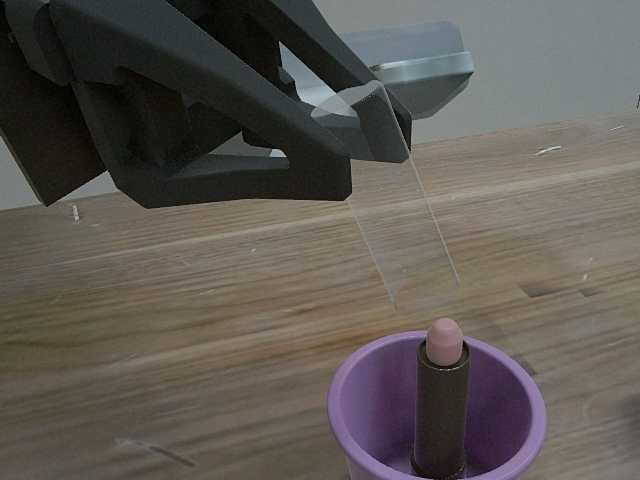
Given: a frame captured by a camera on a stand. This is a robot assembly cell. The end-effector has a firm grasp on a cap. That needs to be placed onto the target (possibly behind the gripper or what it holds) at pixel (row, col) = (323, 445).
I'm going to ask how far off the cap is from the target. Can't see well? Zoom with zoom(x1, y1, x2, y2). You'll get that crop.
zoom(330, 170, 530, 370)
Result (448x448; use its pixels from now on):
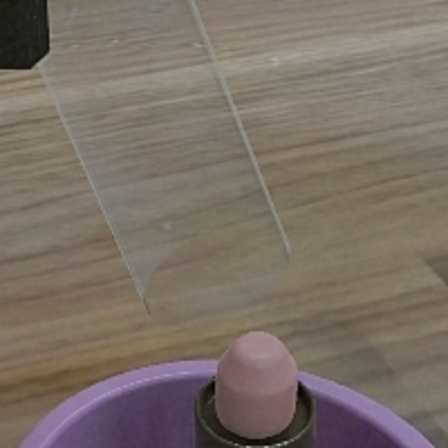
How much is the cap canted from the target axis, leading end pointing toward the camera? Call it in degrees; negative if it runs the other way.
0
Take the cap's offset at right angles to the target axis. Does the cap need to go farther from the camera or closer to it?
Closer to the camera, by 5.5 mm.
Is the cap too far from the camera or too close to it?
Too far from the camera, by 5.5 mm.
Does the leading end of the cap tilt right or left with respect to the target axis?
right
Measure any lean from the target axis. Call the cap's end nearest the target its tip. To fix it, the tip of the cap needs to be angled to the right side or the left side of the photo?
It needs to be angled to the left side.
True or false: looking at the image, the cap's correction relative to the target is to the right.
True
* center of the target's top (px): (258, 344)
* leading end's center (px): (215, 273)
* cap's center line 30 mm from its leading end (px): (129, 71)
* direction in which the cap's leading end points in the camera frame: [0.41, 0.82, 0.41]
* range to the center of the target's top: 16.6 cm
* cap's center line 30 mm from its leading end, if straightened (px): (220, 58)
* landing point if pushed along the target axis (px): (214, 314)
